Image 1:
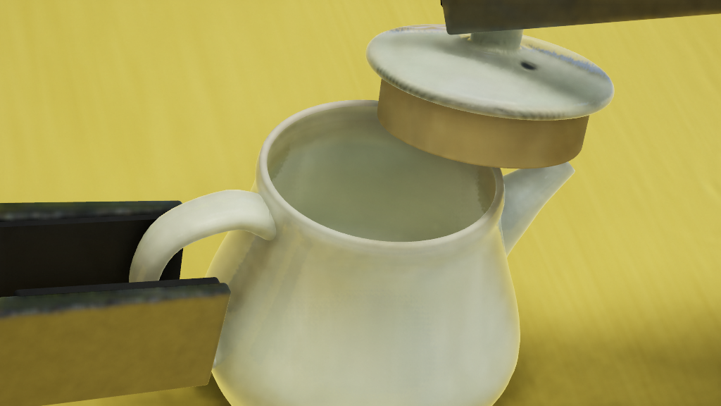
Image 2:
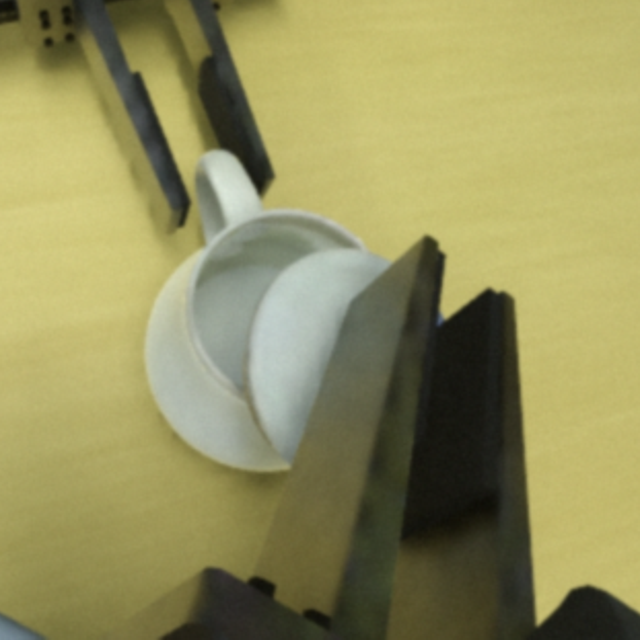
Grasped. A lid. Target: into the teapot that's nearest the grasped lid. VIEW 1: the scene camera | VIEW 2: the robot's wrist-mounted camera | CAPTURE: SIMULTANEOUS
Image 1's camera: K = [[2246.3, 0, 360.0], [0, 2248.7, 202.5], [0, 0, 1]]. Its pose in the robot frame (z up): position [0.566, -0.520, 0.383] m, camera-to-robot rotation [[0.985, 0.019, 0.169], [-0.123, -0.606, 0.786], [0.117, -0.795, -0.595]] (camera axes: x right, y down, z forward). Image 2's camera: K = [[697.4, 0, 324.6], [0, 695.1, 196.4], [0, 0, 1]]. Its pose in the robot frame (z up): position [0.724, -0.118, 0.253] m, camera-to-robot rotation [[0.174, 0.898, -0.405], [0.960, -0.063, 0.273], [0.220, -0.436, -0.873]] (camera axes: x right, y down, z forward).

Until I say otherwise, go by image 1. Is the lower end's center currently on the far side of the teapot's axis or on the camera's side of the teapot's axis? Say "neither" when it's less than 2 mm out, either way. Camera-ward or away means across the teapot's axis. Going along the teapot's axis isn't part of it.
Far side
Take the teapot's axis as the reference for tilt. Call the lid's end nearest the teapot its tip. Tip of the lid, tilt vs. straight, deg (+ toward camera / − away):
15°
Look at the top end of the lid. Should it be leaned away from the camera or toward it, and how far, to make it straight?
Toward the camera, 15 degrees
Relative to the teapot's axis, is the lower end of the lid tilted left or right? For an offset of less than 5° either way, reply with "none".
none
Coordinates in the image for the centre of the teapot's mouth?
(382, 169)
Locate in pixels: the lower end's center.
(479, 129)
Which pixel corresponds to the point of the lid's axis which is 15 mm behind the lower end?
(489, 73)
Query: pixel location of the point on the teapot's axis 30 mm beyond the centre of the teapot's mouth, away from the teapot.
(397, 69)
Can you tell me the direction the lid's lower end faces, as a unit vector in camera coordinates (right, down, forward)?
[-0.15, 0.92, 0.37]
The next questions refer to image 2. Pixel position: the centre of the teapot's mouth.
(292, 301)
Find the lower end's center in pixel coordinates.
(330, 374)
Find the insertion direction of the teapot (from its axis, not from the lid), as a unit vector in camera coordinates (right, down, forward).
[-0.22, 0.44, 0.87]
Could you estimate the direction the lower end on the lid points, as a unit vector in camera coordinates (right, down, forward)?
[-0.46, 0.38, 0.80]
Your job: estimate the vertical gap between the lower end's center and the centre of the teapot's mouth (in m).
0.0090
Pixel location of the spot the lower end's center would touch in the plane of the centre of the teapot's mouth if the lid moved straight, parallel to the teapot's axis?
(323, 381)
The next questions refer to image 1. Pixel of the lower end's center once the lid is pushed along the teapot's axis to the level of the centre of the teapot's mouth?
(474, 158)
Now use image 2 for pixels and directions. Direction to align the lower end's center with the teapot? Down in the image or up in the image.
Up
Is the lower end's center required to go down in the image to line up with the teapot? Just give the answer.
No
